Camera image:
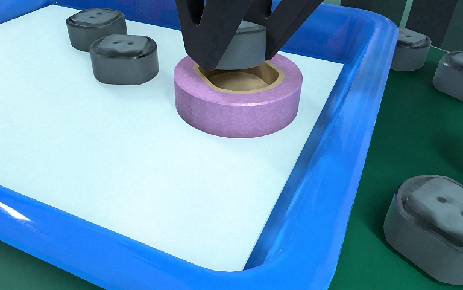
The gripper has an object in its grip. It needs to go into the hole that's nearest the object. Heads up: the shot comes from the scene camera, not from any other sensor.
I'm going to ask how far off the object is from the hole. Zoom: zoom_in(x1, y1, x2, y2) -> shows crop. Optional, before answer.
zoom_in(150, 0, 330, 180)
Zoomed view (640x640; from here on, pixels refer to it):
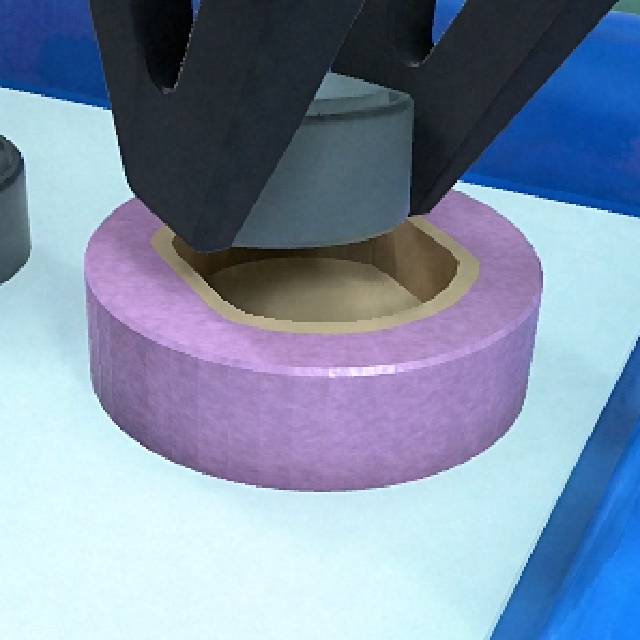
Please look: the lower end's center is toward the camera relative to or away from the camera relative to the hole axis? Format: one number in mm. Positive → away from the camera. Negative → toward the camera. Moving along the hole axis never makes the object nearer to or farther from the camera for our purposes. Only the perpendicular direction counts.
0
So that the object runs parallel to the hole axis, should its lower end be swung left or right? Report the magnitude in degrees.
1 degree left
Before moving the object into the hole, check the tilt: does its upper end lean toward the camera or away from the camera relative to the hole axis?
away
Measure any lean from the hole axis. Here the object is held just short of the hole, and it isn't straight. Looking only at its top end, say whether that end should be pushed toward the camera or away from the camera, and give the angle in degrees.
Toward the camera, 11°
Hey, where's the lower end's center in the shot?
(275, 218)
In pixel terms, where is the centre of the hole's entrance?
(314, 252)
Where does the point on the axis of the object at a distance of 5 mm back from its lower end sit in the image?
(275, 170)
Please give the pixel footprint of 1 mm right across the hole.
9.3
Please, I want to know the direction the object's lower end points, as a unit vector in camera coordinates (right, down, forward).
[-0.01, 0.90, 0.43]
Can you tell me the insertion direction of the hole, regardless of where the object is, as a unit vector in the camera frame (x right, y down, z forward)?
[-0.03, 0.80, 0.60]
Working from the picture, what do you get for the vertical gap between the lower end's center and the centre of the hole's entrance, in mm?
4
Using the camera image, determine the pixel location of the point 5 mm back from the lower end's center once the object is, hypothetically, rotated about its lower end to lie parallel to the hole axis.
(276, 173)
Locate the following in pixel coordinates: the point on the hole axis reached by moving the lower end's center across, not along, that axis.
(315, 219)
